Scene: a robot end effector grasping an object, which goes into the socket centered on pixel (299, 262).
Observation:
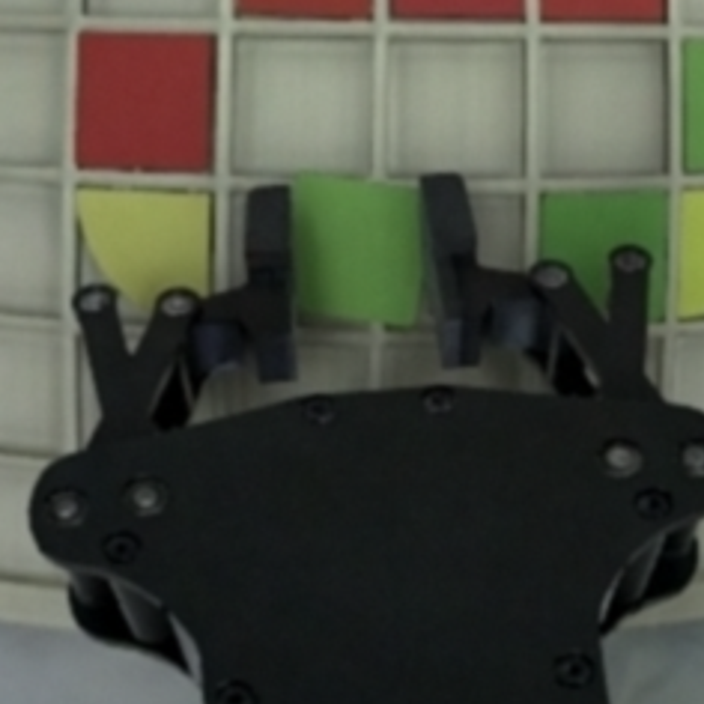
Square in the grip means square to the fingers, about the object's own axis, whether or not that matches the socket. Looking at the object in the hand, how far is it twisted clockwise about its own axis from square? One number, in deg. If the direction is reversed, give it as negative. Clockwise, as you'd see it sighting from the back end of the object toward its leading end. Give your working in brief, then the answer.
Across its leading end, its midline runs from (286, 237) to (423, 257)
Square in the fingers, that would run from (286, 252) to (423, 242)
So it's rolled about 13° clockwise
Answer: 13

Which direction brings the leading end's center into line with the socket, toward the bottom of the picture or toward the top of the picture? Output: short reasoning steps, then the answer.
Leading end at (355, 247), socket at (299, 262)
Gap along the axis ≈ 0.4 mm
Pushed straight in, it lands at (355, 247)
Its miss has a component of 14.9 px toward the top of the picture
Scale that way ≈ 5.24 px/mm
Offset = 14.9 / 5.24 = 2.8 mm
Answer: down

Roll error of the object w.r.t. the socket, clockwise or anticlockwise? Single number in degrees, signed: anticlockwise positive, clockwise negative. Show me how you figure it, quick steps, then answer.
Across its leading end, its midline runs from (286, 237) to (423, 257)
Matched to the socket, that would run from (285, 246) to (423, 248)
So it's rolled about 8° clockwise
Answer: -8

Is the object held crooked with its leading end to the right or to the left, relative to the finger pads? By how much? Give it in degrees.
Hard to tell from this view: somewhere between 16° left and 19° right. A closer look or another angle would help.

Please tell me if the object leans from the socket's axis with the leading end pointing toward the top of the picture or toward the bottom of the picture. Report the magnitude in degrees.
Hard to tell from this view: somewhere between 14° up and 22° down. A closer look or another angle would help.
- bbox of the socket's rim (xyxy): [227, 190, 372, 332]
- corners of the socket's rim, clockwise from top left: (229, 190), (372, 193), (369, 332), (227, 329)
